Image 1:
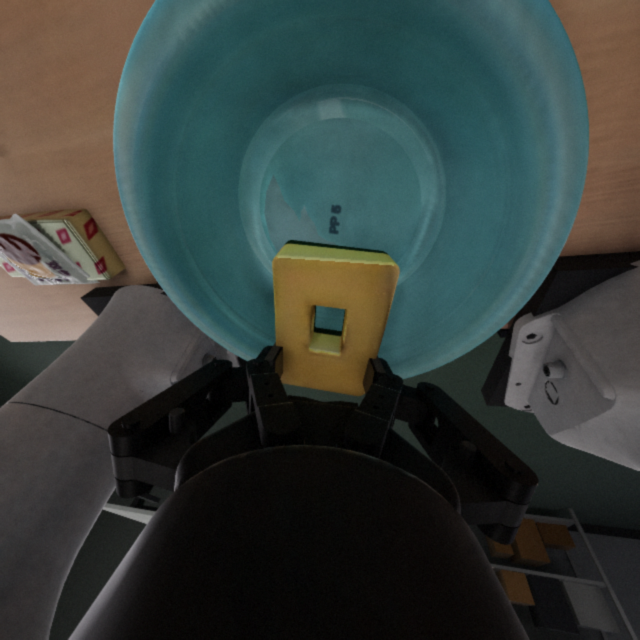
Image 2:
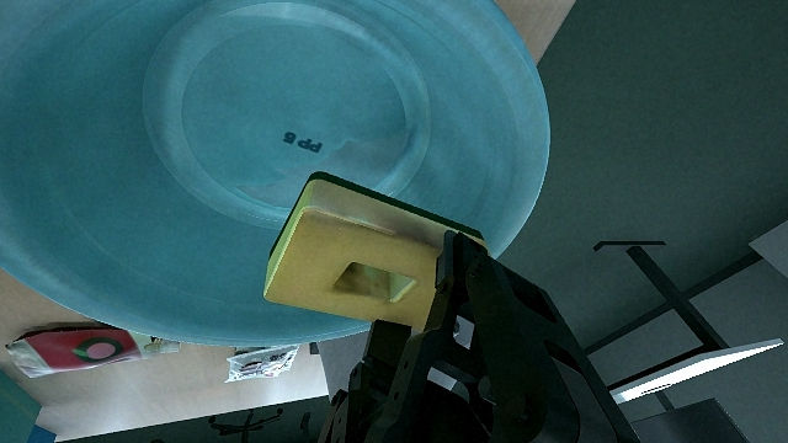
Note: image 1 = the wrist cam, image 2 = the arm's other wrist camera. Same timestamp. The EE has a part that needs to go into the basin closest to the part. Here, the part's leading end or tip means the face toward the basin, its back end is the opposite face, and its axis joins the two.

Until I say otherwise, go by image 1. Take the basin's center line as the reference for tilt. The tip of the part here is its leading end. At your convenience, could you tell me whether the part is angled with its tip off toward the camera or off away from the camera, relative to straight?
Away
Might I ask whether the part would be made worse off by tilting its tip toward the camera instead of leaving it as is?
No
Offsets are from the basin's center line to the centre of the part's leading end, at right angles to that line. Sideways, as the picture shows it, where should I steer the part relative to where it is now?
Further left
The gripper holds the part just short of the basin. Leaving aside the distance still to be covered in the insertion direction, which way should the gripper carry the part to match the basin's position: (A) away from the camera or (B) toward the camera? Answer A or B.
B
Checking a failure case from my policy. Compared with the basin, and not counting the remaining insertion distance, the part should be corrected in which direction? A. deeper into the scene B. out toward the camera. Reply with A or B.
B
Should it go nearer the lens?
Yes
